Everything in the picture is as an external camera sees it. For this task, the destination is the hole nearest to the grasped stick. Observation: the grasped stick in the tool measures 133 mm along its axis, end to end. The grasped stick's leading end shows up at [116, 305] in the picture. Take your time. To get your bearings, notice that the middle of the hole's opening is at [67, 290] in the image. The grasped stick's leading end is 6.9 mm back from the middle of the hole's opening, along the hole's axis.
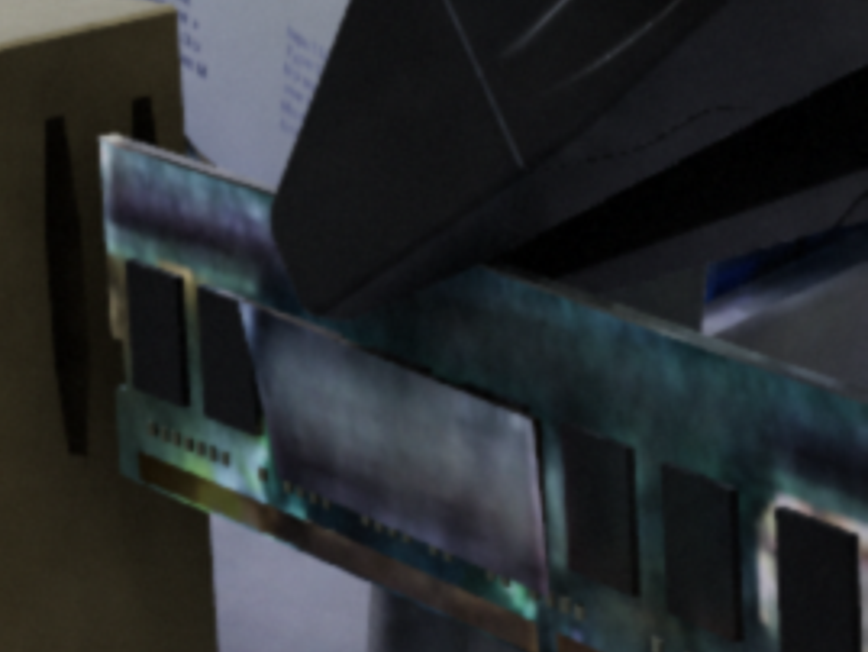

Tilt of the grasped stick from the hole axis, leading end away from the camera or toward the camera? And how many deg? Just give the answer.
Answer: away, 10.5 degrees
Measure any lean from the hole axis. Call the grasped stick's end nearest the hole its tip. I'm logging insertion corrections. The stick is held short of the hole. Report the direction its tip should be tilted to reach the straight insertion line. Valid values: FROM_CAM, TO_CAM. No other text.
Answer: TO_CAM
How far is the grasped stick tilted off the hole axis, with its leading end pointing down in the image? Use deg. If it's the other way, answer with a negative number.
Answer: -4.2
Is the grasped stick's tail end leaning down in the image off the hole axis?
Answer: yes
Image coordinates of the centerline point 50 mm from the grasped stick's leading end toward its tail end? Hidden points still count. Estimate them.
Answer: [404, 418]
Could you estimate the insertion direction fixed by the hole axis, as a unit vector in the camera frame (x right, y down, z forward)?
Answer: [-0.59, -0.16, 0.79]
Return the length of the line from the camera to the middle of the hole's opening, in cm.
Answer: 50.9 cm
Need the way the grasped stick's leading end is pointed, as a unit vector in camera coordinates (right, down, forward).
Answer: [-0.42, -0.20, 0.89]
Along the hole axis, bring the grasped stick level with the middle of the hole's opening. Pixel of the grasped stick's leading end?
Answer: [68, 294]
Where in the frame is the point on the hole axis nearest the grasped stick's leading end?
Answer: [115, 301]
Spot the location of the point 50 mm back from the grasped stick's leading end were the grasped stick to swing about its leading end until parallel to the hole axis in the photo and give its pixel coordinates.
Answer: [503, 395]
